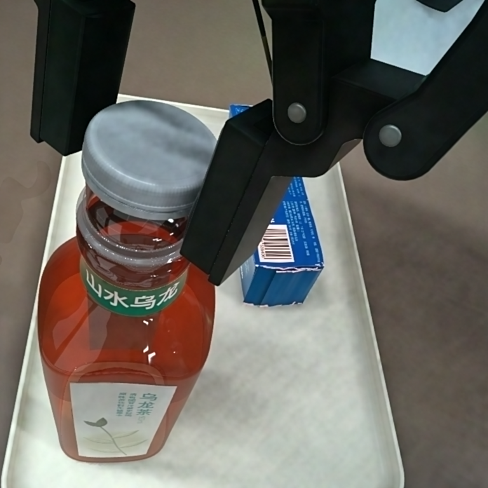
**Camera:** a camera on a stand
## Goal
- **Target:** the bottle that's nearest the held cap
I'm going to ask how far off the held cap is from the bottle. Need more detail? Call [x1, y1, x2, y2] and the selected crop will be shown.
[50, 70, 250, 270]
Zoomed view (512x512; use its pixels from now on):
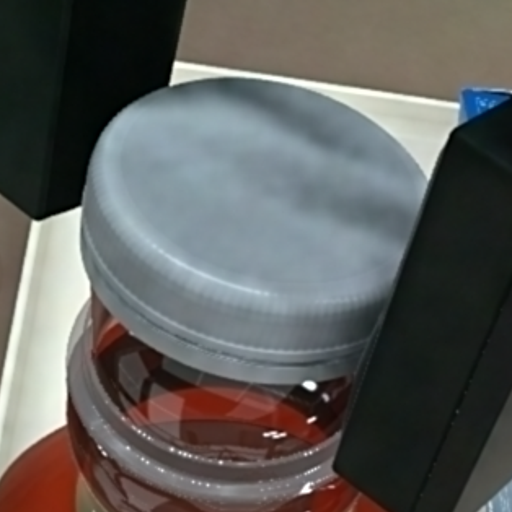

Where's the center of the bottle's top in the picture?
[241, 292]

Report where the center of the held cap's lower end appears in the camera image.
[257, 256]

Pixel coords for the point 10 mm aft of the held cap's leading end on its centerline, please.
[271, 191]

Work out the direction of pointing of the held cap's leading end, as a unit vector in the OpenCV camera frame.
[-0.28, 0.61, 0.74]

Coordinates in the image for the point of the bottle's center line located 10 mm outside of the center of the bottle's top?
[248, 236]

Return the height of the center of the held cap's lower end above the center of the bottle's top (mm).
5.0 mm

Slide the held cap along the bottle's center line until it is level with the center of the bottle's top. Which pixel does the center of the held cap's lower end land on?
[254, 283]

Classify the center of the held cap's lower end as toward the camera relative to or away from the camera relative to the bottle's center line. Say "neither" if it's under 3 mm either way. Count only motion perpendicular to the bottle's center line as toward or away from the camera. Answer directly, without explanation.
neither

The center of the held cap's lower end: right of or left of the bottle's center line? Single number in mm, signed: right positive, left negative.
1.3

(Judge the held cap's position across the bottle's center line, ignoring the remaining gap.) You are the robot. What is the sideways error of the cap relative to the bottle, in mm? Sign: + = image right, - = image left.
+1.3 mm

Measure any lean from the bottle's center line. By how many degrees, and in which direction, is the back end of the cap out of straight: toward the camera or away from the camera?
5°, away from the camera

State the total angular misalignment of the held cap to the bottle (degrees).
6 degrees
